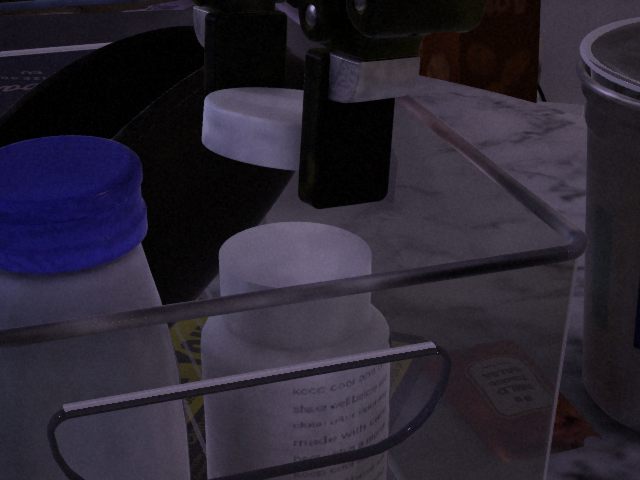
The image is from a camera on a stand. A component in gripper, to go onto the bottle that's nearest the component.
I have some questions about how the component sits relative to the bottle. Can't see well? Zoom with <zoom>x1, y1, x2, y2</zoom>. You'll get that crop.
<zoom>170, 30, 480, 340</zoom>
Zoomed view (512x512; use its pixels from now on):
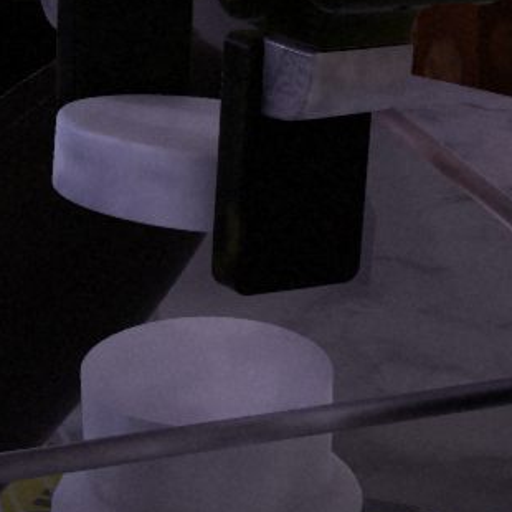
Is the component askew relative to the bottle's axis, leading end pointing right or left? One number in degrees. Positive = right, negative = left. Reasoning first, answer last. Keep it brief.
Leading end at (203, 196)
10 mm back along its center line: (209, 133)
If it were straight, that would be at (202, 135)
The difference has a component of 6.9 px right
At about 6.55 px/mm, that's 6.9 / 6.55 = 1.1 mm
Its tail end leans asin(1.1 / 10) = 6° that way, so its leading end points left
=> -6
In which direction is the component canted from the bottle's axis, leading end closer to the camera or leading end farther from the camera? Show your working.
Leading end at (203, 196)
10 mm back along its center line: (209, 133)
If it were straight, that would be at (202, 135)
The difference has a component of 2.9 px farther from the camera
At about 2.13 px/mm, that's 2.9 / 2.13 = 1.4 mm
Its tail end leans asin(1.4 / 10) = 8° that way, so its leading end points closer to the camera
=> closer
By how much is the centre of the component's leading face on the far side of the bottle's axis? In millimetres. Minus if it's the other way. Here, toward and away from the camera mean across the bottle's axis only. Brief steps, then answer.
Leading end at (203, 196), bottle at (206, 368)
Gap along the axis ≈ 29.6 mm
Pushed straight on, it lands at (204, 368)
Its miss has a component of 0.4 px closer to the camera
Scale that way ≈ 2.71 px/mm
Offset = 0.4 / 2.71 = 0.1 mm
=> -0.1
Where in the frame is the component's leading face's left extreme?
(52, 181)
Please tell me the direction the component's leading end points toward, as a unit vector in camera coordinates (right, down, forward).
[-0.11, 0.95, 0.29]
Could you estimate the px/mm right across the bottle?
6.2
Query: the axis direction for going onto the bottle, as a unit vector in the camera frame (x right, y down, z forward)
[0.00, 0.90, 0.43]
